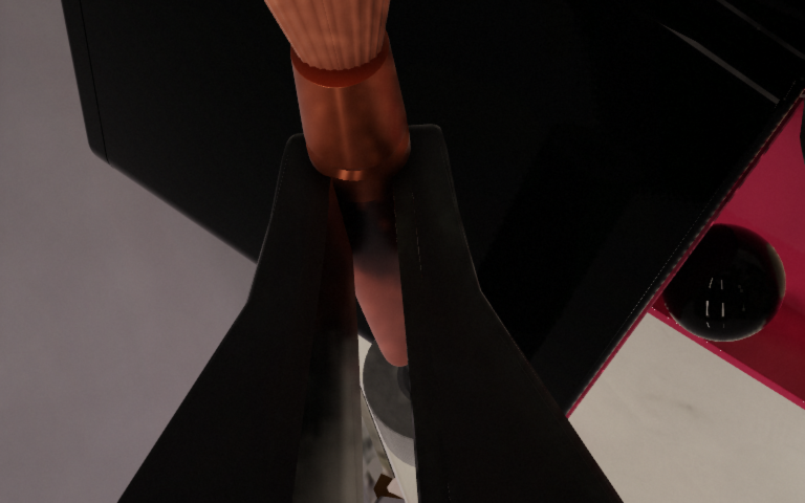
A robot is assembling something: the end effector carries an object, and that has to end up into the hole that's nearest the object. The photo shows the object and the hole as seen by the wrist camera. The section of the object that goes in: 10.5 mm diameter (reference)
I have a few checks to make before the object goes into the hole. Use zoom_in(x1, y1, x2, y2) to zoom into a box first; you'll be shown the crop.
zoom_in(300, 240, 520, 460)
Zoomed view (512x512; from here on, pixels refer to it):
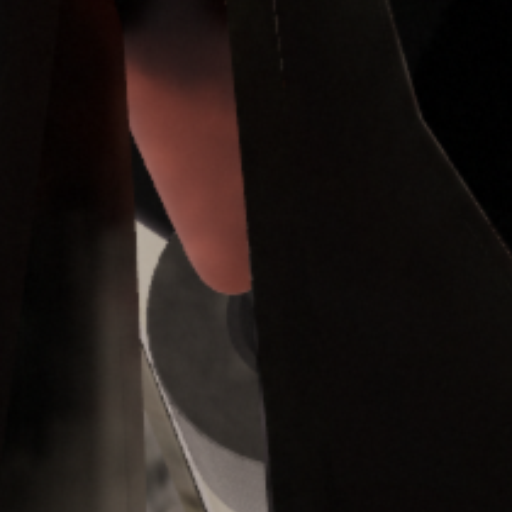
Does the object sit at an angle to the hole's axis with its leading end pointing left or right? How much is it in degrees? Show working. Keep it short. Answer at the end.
Leading end at (234,262)
30 mm back along its center line: (208,124)
If it were straight, that would be at (216,161)
The difference has a component of 9.0 px left
At about 14.54 px/mm, that's 9.0 / 14.54 = 0.6 mm
Its rear end leans asin(0.6 / 30) = 1° that way, so its leading end points right
So: 1° right
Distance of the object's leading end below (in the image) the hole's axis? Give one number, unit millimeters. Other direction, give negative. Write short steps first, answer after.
Leading end at (234,262), hole at (298,314)
Gap along the axis ≈ 27.7 mm
Pushed straight in, it lands at (245,329)
Its miss has a component of 14.5 px down in the image
Scale that way ≈ 10.4 px/mm
Offset = 14.5 / 10.4 = 1.4 mm
So: 1.4
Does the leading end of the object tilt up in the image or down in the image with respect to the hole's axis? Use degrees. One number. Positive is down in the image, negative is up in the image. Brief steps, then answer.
Leading end at (234,262)
30 mm back along its center line: (208,124)
If it were straight, that would be at (216,161)
The difference has a component of 38.2 px up in the image
At about 13.98 px/mm, that's 38.2 / 13.98 = 2.7 mm
Its rear end leans asin(2.7 / 30) = 5° that way, so its leading end points down in the image
So: 5
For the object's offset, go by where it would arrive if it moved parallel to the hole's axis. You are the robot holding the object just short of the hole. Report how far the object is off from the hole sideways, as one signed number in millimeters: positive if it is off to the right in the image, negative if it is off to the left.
-5.0 mm
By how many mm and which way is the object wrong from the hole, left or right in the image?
5.0 mm left
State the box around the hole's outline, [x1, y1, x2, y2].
[238, 256, 357, 373]
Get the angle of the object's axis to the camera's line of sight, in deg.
19
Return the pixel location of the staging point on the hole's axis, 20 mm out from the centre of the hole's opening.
(296,266)
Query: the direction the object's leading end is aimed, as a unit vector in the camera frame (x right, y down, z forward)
[0.06, 0.42, 0.90]
